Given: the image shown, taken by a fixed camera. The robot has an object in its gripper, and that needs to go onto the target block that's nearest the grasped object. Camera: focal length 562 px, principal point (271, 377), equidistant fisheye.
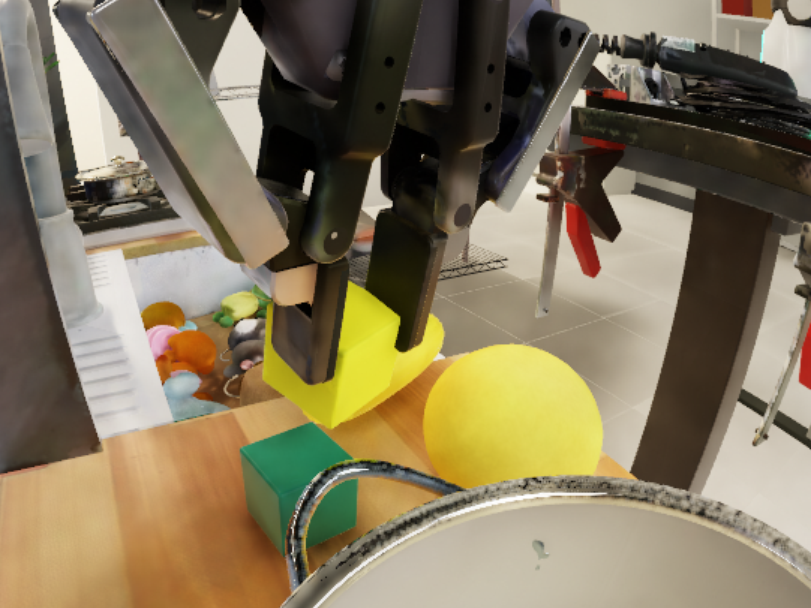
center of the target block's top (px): (297, 454)
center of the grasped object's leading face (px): (326, 383)
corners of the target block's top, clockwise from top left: (237, 446), (312, 419), (360, 462), (279, 496)
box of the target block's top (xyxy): [237, 419, 360, 496]
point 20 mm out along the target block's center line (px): (294, 402)
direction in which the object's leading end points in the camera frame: [-0.06, 0.75, 0.66]
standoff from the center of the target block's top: 22 mm
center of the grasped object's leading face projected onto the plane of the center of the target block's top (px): (327, 439)
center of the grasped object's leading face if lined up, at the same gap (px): (294, 397)

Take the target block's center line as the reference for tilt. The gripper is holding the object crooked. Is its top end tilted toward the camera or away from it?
toward

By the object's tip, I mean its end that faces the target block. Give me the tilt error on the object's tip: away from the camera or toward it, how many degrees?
Away from the camera, 12°

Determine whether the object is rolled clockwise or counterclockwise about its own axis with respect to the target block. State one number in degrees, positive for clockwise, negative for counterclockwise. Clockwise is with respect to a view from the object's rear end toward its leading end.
-16

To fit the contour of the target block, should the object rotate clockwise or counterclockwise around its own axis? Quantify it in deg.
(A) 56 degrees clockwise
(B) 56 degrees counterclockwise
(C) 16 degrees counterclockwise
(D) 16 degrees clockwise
D

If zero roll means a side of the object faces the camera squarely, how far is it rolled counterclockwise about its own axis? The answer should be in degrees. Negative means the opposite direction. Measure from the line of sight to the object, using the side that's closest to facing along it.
-35

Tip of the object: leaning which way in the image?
Left

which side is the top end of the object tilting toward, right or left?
right

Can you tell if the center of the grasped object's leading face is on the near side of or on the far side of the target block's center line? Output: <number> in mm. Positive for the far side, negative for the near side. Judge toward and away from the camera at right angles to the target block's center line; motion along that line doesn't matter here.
8

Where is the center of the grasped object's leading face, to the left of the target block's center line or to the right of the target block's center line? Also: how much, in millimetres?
10 mm right

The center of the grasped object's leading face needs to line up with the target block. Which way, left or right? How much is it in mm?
10 mm left
